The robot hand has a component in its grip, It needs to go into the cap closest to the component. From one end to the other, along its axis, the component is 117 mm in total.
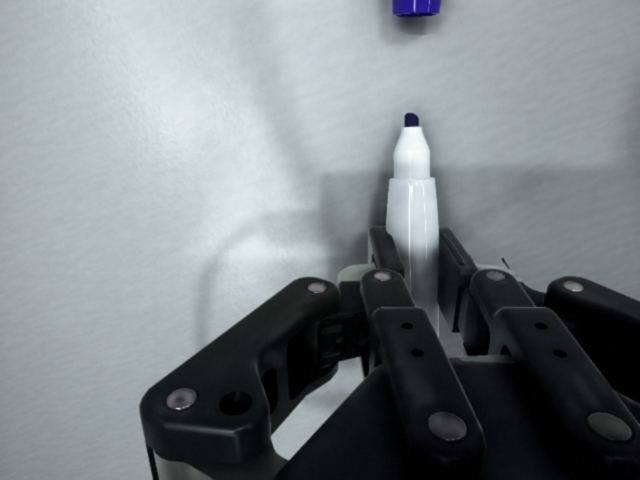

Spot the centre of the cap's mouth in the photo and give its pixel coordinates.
(415, 15)

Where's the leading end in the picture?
(410, 112)

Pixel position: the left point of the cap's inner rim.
(395, 15)

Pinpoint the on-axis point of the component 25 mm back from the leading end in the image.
(410, 188)

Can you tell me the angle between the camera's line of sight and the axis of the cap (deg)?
85

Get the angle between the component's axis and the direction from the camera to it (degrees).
85

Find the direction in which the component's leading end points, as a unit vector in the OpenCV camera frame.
[-0.04, -0.98, -0.17]

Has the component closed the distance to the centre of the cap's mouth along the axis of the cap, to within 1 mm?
No

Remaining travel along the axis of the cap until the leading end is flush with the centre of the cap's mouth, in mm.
30 mm

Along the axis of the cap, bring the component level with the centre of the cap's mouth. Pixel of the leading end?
(415, 14)

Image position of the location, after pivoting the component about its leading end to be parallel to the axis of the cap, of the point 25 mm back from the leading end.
(406, 186)

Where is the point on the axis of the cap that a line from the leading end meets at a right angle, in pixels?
(410, 112)

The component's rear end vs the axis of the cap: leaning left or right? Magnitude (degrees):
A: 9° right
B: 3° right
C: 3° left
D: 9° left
B

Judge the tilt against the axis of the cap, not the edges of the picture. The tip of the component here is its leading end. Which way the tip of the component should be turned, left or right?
It should be turned to the right.

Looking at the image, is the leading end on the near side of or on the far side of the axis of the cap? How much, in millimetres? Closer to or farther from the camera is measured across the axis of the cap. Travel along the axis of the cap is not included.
Unclear from this view: probably between 10 mm to the near side and 5 mm to the far side. A closer look or another angle would help.

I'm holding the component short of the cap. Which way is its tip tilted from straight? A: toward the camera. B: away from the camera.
B

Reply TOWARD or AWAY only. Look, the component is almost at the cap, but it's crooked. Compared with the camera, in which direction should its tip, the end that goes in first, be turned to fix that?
TOWARD
